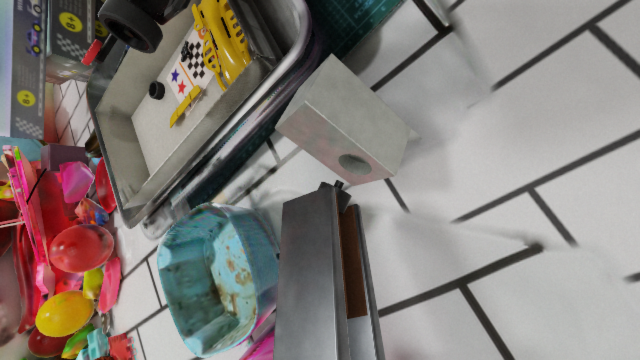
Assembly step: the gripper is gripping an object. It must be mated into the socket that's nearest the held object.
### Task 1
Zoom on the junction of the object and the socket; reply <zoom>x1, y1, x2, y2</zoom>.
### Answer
<zoom>280, 110, 380, 210</zoom>
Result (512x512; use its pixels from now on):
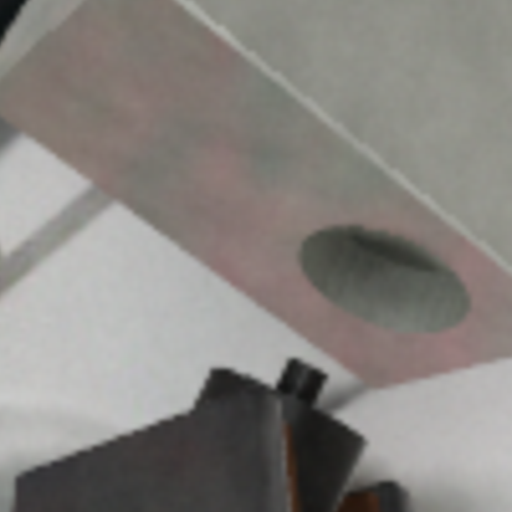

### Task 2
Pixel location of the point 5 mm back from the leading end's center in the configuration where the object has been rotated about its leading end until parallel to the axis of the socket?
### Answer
(288,412)

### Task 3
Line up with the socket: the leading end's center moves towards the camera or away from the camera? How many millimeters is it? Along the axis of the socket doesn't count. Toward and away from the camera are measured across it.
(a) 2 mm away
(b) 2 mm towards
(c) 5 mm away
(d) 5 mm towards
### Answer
a

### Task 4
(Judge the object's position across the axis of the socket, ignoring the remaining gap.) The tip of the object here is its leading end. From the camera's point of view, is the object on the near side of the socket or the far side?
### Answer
The near side.

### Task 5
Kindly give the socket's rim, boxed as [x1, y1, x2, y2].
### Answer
[299, 226, 469, 333]

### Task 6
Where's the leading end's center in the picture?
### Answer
(308,367)

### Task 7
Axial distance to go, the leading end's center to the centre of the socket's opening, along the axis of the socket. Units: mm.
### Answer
13 mm

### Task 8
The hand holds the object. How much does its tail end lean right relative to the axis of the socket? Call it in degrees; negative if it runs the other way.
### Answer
-3

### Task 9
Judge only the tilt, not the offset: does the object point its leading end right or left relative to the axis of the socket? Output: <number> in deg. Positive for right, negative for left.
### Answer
3

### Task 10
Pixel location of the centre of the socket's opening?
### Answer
(382,282)

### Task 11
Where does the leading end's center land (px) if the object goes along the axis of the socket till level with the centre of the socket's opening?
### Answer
(355,257)

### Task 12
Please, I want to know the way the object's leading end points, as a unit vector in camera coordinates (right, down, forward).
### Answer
[0.45, -0.89, 0.12]

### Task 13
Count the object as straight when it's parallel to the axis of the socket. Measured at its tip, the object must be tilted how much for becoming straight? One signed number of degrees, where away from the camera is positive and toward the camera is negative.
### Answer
+17°

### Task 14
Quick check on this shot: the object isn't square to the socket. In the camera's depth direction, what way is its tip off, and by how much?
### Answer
Toward the camera, 17°
